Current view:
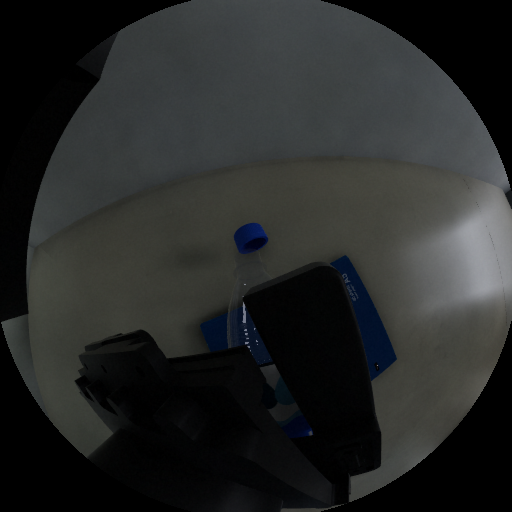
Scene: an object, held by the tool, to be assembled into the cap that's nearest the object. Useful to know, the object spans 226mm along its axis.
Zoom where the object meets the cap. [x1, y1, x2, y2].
[200, 220, 300, 320]
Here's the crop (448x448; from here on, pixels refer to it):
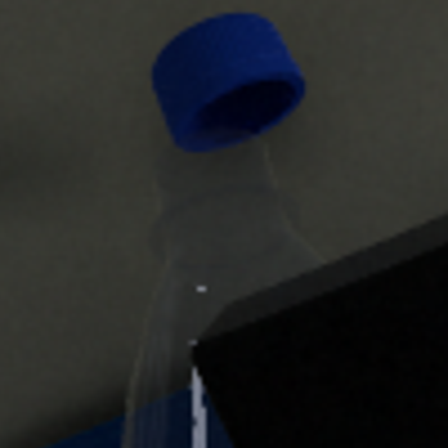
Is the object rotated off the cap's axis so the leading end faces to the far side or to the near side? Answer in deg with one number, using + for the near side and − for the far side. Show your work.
If it were straight, the object would be seen about 69° from end-on
It's seen about 56° from end-on
Its rear end leans 69 - 56 = 13° to the near side, so its leading end points to the far side
Final answer: -13
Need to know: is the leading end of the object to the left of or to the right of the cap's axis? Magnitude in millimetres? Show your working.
Leading end at (209, 163), cap at (240, 114)
Gap along the axis ≈ 7.2 mm
Pushed straight in, it lands at (197, 135)
Its miss has a component of 48.0 px left
Scale that way ≈ 4.59 px/mm
Offset = 48.0 / 4.59 = 10.5 mm
Final answer: left, 10.5 mm
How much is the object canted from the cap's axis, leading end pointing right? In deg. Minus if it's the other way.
8
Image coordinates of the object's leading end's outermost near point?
(195, 131)
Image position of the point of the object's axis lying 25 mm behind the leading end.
(234, 264)
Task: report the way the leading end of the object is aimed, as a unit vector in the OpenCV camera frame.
[-0.22, -0.81, 0.55]
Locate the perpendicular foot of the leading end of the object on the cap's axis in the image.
(253, 141)
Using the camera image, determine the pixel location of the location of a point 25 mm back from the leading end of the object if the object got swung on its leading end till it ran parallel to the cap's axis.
(255, 267)
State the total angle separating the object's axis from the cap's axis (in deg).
15°
